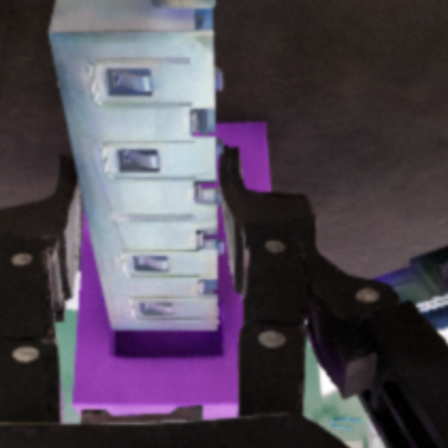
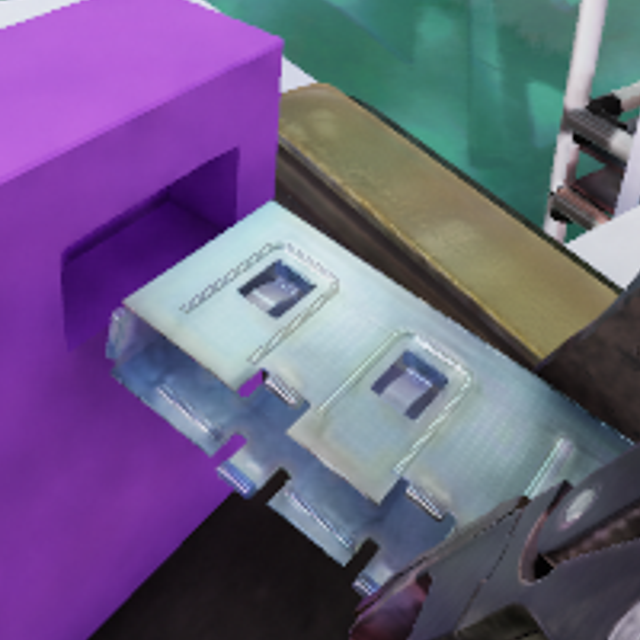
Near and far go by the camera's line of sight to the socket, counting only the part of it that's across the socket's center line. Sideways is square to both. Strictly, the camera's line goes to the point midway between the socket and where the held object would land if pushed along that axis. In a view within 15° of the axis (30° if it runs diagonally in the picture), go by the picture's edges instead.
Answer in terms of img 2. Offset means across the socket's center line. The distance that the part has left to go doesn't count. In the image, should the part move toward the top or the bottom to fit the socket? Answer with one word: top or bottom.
top

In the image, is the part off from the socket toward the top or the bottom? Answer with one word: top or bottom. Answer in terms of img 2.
bottom

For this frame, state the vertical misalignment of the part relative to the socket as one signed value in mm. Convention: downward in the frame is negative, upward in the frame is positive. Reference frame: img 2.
-2.1 mm

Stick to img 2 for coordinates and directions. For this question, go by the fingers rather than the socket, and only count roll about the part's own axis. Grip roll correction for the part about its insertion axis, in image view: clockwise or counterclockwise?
counterclockwise

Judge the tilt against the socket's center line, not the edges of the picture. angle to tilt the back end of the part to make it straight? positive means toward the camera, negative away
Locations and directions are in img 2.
+8°

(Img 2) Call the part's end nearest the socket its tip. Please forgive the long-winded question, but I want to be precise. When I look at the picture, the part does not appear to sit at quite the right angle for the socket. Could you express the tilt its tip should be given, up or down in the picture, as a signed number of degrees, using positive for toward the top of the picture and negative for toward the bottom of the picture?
-7°

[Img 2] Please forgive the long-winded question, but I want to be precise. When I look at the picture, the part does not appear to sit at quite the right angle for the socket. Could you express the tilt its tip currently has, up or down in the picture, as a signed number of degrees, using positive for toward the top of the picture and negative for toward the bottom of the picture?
+7°

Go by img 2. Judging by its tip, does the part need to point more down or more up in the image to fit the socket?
down

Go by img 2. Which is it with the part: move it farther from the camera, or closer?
Move it closer to the camera, 2.8 mm.
